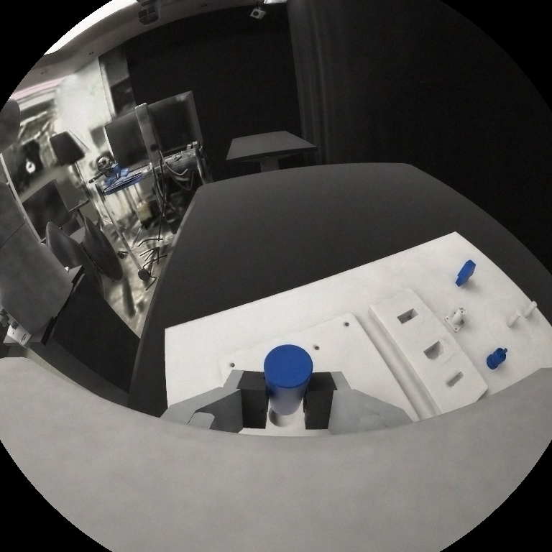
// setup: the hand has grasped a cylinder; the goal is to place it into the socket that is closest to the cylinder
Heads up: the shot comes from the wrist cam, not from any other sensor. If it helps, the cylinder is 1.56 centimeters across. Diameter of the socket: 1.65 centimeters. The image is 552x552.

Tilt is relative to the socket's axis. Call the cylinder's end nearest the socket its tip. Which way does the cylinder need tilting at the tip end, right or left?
Right

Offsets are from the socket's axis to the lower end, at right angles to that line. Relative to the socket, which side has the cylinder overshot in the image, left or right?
Right

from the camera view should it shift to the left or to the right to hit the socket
to the left

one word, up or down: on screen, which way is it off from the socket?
up
